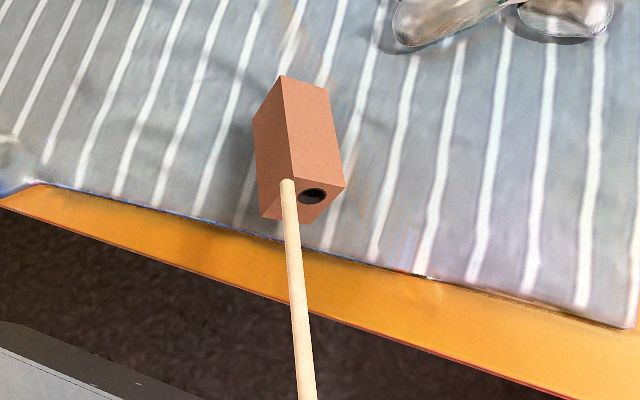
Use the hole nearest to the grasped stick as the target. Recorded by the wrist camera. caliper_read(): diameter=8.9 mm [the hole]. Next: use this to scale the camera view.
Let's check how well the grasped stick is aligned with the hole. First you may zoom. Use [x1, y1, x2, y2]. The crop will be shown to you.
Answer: [180, 80, 340, 240]
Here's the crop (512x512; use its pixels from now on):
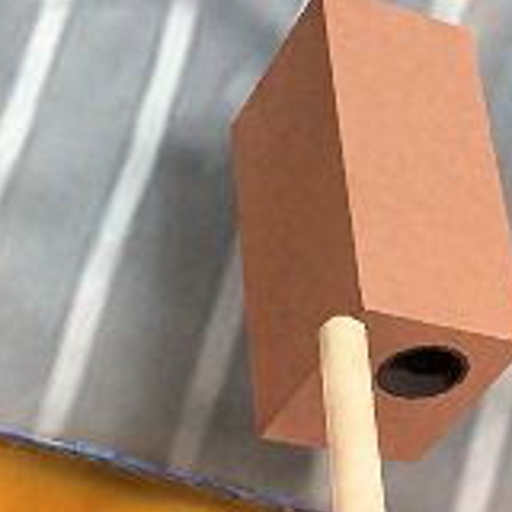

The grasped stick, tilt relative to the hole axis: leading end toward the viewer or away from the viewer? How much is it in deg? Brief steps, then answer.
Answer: Leading end at (341, 323)
20 mm back along its center line: (358, 498)
If it were straight, that would be at (362, 498)
The difference has a component of 1.3 px toward the viewer
At about 5.25 px/mm, that's 1.3 / 5.25 = 0.2 mm
Its back end leans asin(0.2 / 20) = 1° that way, so its leading end points away from the viewer
Answer: Away, 1°

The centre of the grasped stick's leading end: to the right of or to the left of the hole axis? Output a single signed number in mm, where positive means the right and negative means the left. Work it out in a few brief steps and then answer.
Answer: Leading end at (341, 323), hole at (422, 372)
Gap along the axis ≈ 3.0 mm
Pushed straight in, it lands at (338, 299)
Its miss has a component of 73.4 px to the left
Scale that way ≈ 9.6 px/mm
Offset = 73.4 / 9.6 = 7.6 mm
Answer: -7.6

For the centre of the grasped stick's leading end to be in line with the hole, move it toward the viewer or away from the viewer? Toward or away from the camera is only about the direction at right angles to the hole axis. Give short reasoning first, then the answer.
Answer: Leading end at (341, 323), hole at (422, 372)
Gap along the axis ≈ 3.0 mm
Pushed straight in, it lands at (338, 299)
Its miss has a component of 84.1 px toward the viewer
Scale that way ≈ 5.43 px/mm
Offset = 84.1 / 5.43 = 15.5 mm
Answer: Away

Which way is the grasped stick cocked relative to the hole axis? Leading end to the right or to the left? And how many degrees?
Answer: Right, 1°
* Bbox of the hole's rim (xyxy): [382, 349, 462, 395]
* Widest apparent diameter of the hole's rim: 81 px
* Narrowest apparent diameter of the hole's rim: 44 px
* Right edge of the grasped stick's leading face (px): (364, 320)
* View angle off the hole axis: 57°
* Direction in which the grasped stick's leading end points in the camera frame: [-0.11, -0.83, 0.55]
